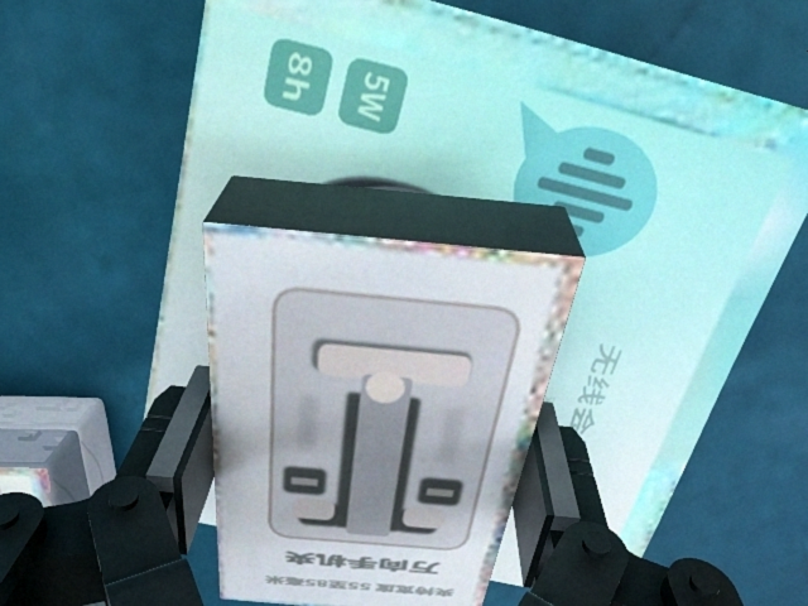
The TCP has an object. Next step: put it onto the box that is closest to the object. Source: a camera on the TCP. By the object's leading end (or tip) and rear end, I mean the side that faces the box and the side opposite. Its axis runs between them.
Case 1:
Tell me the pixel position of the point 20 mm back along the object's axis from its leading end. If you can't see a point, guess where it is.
[371, 449]
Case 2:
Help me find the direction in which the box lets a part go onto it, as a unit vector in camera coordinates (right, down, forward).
[0.00, -0.37, 0.93]
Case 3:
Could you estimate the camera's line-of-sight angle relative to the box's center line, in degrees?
25 degrees
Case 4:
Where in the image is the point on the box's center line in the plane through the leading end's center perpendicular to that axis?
[458, 375]
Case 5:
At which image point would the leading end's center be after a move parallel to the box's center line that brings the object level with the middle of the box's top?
[379, 352]
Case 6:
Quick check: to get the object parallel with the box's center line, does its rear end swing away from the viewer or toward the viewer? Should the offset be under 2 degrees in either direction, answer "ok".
Toward
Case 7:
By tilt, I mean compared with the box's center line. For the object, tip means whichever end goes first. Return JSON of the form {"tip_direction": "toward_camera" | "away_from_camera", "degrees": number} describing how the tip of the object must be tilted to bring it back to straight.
{"tip_direction": "away_from_camera", "degrees": 10}
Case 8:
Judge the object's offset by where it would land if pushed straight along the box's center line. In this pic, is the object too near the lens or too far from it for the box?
Too far
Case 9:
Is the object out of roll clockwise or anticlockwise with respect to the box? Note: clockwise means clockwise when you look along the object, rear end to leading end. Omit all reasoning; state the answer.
Anticlockwise
